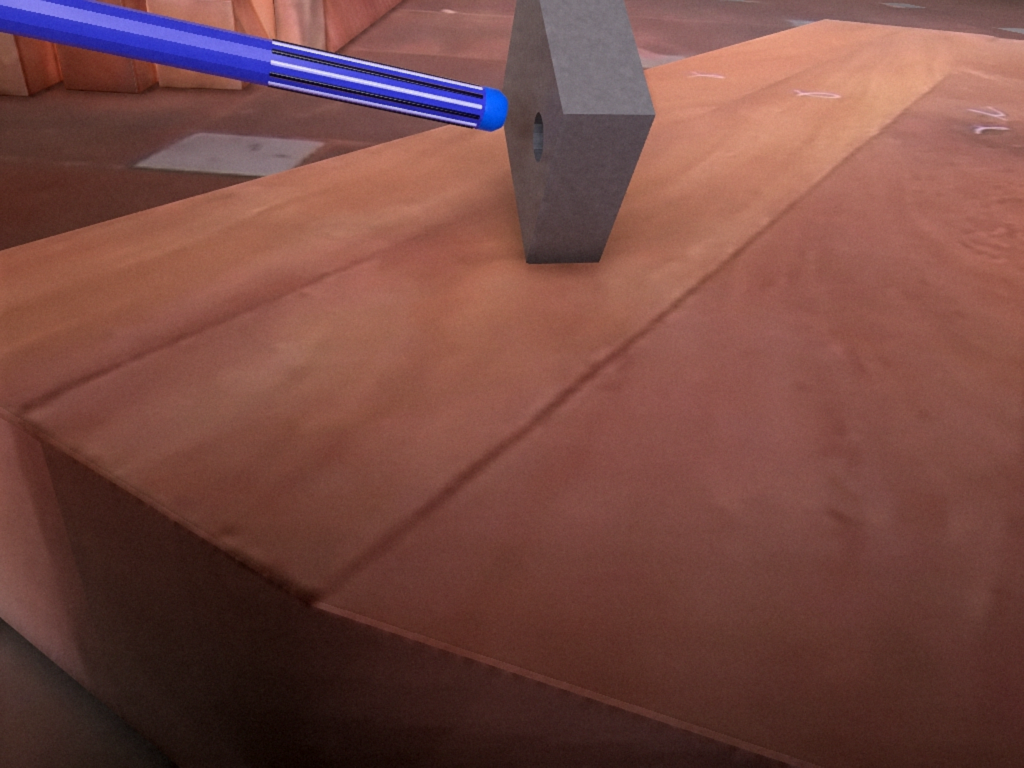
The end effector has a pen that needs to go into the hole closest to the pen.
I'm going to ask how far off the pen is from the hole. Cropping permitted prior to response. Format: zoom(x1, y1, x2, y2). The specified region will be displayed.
zoom(330, 0, 590, 260)
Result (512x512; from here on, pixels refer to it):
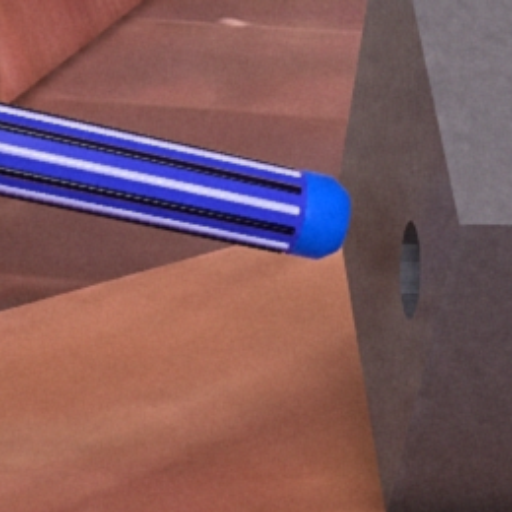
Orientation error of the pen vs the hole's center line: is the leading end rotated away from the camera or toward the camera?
Away
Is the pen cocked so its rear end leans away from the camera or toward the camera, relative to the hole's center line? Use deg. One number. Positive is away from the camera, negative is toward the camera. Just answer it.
-7
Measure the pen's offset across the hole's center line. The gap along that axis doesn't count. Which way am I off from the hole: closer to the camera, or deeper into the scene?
Closer to the camera.
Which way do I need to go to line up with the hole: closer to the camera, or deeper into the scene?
Deeper into the scene.
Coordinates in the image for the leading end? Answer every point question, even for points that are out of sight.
(340, 221)
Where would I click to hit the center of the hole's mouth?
(409, 271)
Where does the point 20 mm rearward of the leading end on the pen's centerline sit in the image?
(103, 171)
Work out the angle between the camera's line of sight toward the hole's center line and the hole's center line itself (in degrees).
78 degrees
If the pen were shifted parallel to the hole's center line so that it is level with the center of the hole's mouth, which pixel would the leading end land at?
(414, 222)
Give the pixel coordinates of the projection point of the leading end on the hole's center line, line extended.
(336, 270)
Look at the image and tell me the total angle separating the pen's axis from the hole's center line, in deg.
13 degrees
